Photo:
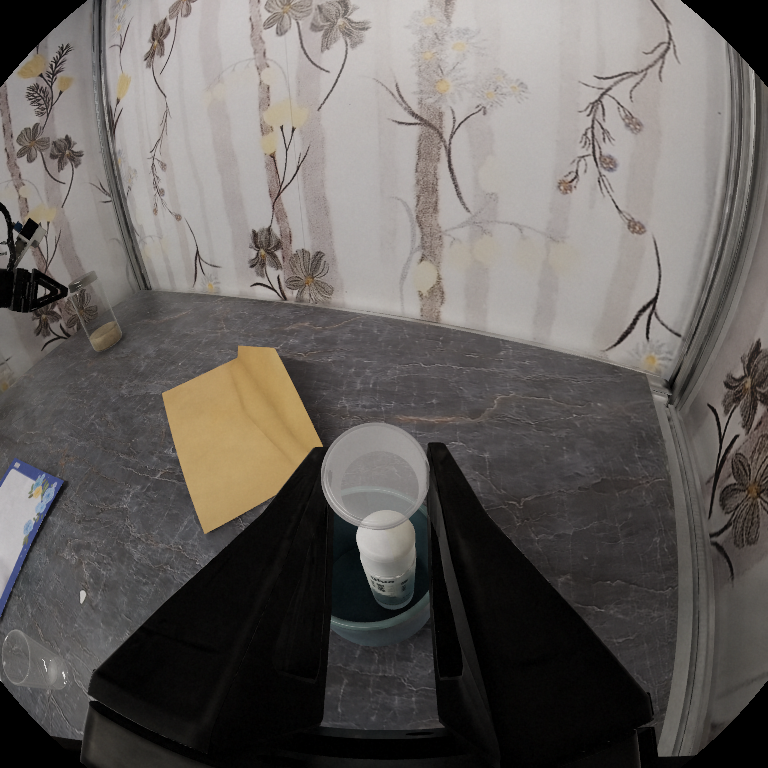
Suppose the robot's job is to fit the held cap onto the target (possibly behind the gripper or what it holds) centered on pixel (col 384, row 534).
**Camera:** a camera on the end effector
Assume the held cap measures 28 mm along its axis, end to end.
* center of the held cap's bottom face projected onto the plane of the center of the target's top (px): (385, 533)
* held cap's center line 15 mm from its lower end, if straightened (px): (375, 459)
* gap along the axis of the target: 32 mm
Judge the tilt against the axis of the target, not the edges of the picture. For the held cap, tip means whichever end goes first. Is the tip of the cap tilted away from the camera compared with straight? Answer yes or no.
yes
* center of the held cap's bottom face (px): (379, 488)
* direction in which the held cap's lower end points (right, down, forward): [0.03, 0.43, 0.90]
